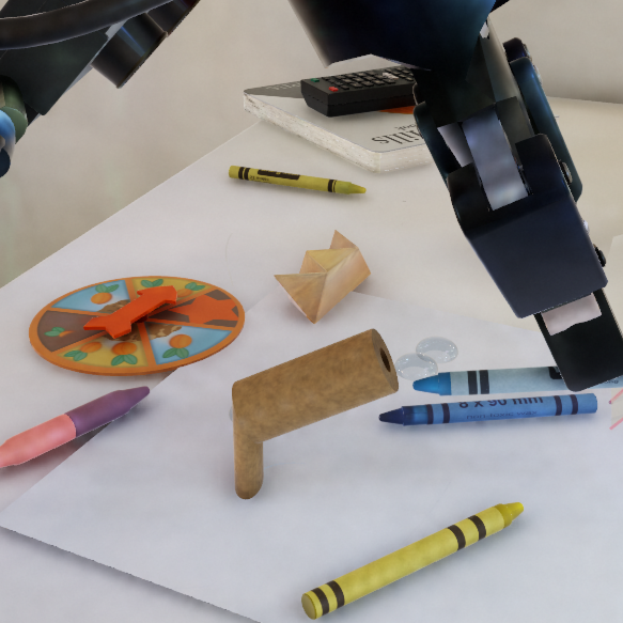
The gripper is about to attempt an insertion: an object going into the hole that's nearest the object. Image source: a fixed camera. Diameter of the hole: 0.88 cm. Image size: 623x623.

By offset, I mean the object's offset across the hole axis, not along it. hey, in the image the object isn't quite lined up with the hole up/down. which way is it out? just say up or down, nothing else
down

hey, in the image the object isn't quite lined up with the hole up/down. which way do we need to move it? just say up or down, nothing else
up

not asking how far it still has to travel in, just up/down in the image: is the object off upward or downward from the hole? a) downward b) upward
a

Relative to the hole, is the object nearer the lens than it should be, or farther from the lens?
Farther

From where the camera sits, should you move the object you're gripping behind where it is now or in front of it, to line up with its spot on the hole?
In front

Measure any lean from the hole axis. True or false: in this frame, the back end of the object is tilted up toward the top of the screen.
False

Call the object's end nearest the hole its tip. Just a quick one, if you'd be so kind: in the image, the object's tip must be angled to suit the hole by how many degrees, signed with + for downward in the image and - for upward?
+17°

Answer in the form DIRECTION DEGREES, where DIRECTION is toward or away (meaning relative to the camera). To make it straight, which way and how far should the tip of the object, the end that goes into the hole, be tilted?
away 9
